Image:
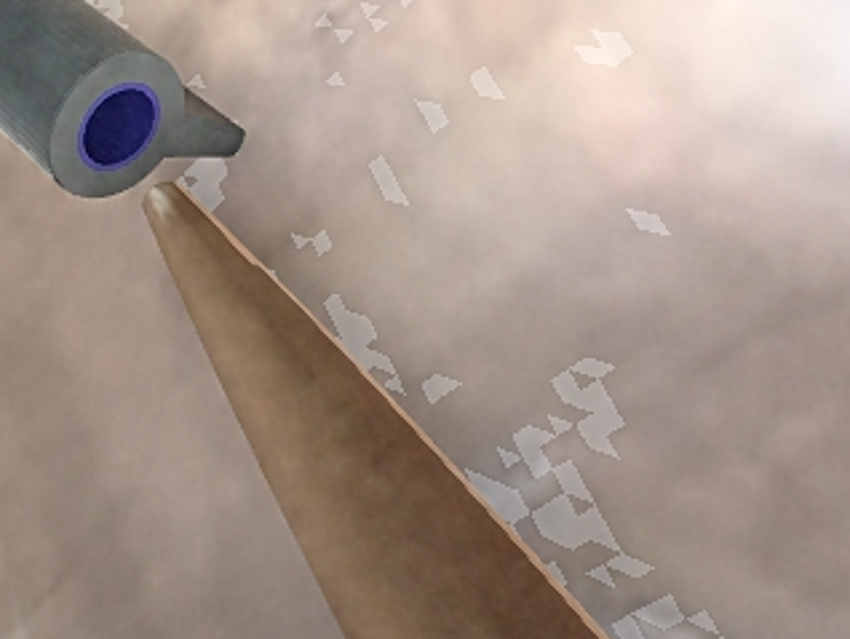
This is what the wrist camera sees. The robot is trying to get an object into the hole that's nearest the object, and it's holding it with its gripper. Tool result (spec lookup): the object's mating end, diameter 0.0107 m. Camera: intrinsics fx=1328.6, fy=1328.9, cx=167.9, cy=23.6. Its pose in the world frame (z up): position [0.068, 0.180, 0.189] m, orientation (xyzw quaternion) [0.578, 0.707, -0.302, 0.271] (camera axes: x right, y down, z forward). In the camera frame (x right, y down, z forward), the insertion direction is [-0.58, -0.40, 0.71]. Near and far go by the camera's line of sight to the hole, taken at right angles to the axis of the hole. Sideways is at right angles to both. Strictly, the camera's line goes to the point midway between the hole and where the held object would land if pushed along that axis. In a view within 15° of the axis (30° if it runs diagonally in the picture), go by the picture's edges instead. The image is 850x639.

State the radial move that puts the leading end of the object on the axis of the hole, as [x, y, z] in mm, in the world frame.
[-4.0, 1.1, 0.3]

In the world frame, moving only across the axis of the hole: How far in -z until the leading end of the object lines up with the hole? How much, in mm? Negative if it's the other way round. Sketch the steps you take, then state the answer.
Move down in the image ≈ -3.6 mm, along [0.87, -0.24, 0.44]
Move away from the camera ≈ -2.1 mm, along [0.43, -0.12, -0.90]
z: -3.6 × 0.44 + -2.1 × -0.9 = 0.3 mm
=> -0.3

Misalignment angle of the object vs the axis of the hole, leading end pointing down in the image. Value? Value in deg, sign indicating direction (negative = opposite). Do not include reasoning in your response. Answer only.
-12

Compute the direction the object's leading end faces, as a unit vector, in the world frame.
[-0.44, -0.90, -0.08]
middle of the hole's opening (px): (119, 127)
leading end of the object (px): (159, 192)
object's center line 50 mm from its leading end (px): (353, 474)
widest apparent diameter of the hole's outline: 85 px
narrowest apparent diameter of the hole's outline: 59 px
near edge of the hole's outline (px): (96, 107)
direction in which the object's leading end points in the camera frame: [-0.45, -0.55, 0.70]
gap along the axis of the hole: 12.1 mm
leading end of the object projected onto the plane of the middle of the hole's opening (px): (111, 152)
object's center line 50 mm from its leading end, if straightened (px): (412, 408)
